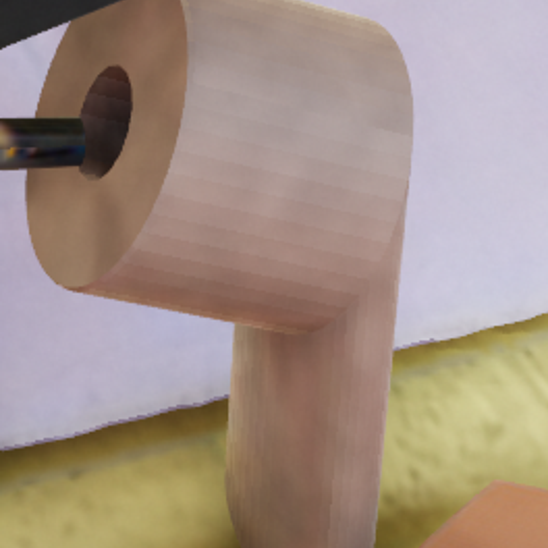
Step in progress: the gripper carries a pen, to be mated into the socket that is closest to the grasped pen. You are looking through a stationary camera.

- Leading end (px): [79, 141]
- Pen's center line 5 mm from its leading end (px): [34, 142]
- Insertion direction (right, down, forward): [0.79, 0.25, 0.57]
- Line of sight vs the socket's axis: 65 deg
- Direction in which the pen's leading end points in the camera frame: [0.89, 0.02, 0.45]
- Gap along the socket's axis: 3 mm
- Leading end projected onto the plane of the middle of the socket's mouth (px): [99, 146]

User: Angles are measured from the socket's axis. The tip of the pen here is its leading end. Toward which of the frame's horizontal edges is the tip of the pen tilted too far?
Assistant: Toward the top edge

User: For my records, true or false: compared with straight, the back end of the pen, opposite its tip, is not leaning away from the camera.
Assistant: False

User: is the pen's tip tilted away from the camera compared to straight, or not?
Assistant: no
